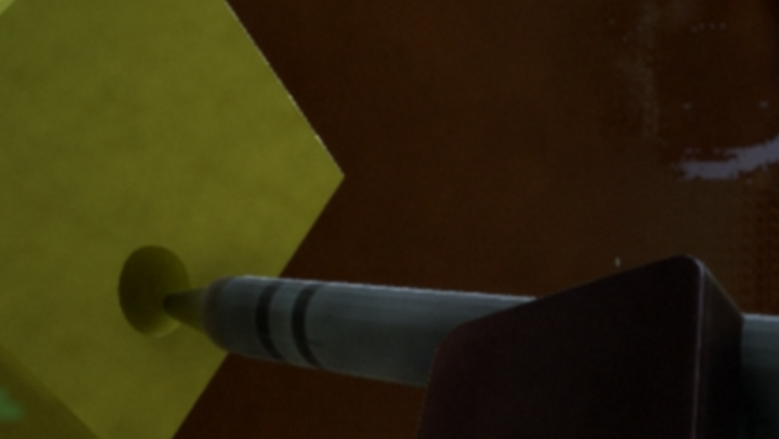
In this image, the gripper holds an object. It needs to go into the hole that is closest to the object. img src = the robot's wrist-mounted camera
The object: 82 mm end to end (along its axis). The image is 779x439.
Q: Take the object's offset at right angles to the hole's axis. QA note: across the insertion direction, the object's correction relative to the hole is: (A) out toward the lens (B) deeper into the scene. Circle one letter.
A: A
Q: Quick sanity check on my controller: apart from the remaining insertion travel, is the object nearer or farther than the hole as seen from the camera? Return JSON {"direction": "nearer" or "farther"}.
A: {"direction": "farther"}
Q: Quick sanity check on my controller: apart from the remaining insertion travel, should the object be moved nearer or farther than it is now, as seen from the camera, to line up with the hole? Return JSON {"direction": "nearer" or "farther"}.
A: {"direction": "nearer"}
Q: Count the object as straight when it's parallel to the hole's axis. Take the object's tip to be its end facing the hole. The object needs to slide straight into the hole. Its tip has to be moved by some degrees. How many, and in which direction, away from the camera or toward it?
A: 11.5 degrees, toward the camera.
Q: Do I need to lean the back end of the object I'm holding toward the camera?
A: No.
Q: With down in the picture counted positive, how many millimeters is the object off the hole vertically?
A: 2 mm
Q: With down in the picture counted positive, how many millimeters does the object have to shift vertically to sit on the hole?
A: -2 mm
